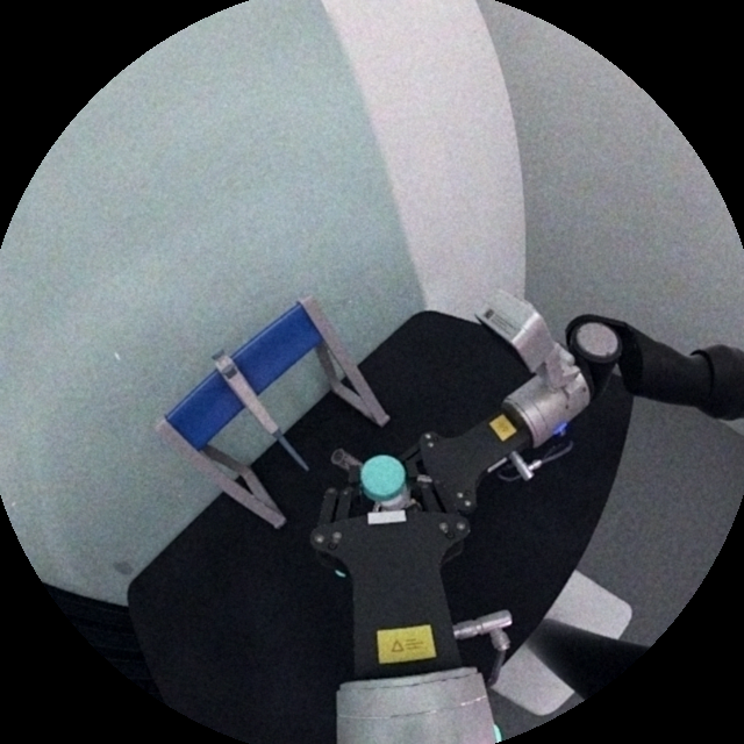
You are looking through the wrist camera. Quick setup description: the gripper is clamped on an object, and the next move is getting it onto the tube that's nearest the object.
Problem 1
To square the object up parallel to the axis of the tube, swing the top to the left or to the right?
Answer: left
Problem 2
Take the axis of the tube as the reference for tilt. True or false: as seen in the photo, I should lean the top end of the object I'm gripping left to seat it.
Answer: True
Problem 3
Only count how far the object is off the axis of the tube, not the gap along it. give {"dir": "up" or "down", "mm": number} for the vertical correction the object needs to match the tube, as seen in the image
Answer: {"dir": "up", "mm": 1.8}
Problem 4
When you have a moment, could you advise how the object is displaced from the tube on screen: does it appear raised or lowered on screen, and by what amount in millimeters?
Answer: Lowered, 1.8 mm
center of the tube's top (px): [388, 491]
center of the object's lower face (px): [382, 481]
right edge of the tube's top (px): [404, 489]
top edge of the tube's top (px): [388, 477]
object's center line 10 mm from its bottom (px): [382, 476]
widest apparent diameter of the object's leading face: 44 px
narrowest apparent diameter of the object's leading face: 40 px
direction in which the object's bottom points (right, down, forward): [0.03, 0.69, 0.73]
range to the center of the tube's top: 24.3 cm
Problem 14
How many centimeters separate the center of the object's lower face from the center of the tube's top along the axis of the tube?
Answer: Unclear from this far: probably 0.90 to 3.40 cm. A closer look would help.
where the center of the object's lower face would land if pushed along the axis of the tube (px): [391, 493]
